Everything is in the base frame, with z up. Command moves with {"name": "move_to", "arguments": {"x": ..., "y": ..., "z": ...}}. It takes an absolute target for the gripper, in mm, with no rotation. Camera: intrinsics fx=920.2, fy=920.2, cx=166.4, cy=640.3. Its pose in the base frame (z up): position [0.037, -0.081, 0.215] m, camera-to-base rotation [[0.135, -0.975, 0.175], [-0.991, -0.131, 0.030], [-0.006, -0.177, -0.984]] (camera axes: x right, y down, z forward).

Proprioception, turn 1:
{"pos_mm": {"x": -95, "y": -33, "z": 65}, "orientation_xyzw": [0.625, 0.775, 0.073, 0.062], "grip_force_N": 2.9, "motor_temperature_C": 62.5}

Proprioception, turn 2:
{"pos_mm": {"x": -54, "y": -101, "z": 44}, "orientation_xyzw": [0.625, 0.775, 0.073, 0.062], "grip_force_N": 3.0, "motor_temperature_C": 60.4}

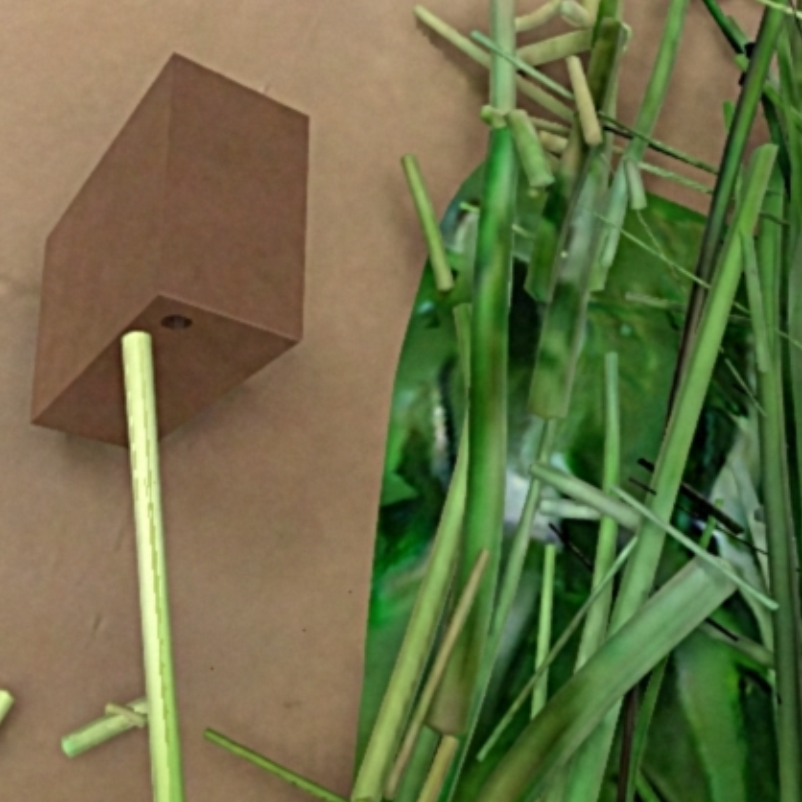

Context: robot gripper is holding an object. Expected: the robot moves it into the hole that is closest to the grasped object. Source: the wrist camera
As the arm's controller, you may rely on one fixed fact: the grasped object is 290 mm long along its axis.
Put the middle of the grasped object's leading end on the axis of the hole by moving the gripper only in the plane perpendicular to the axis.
{"name": "move_to", "arguments": {"x": -53, "y": -108, "z": 39}}
